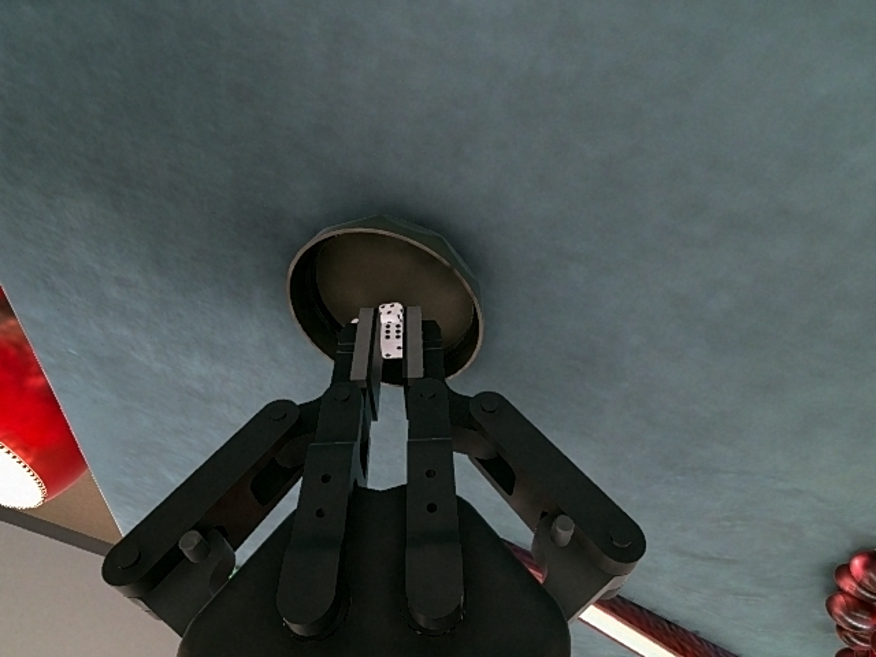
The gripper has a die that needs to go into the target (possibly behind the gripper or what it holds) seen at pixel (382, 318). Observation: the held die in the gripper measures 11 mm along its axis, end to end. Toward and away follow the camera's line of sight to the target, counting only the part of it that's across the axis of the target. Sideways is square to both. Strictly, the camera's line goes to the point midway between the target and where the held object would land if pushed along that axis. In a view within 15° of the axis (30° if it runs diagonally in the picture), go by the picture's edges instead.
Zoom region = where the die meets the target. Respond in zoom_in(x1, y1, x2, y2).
zoom_in(190, 130, 570, 510)
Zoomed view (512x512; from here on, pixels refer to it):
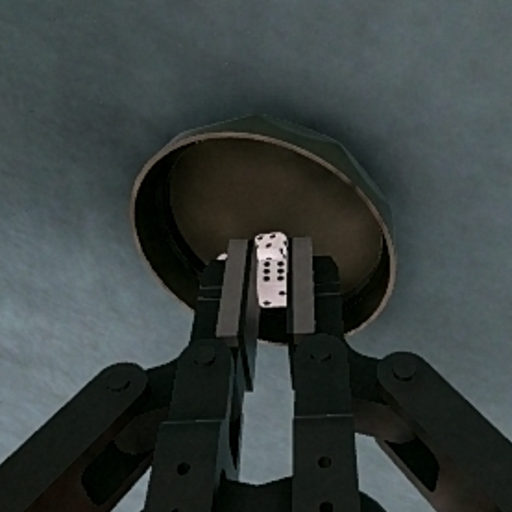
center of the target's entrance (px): (259, 253)
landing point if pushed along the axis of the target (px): (280, 256)
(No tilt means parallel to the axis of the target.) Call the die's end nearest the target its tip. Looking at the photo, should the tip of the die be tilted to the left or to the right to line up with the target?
To the right.
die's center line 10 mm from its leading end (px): (274, 295)
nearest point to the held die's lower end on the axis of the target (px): (254, 264)
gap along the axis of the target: 5.1 mm
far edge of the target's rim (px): (225, 329)
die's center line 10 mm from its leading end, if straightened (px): (264, 290)
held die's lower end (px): (275, 267)
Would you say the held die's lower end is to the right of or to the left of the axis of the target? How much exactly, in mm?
right, 6.0 mm
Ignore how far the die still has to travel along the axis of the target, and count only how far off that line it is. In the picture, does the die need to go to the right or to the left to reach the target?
It needs to go to the left.
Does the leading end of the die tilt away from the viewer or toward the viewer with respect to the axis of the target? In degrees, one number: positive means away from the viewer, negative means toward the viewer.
-4.0
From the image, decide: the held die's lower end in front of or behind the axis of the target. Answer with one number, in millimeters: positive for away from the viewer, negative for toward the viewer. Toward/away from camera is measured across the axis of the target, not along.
-2.6
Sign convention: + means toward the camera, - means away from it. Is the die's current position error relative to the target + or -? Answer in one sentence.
The error is +.
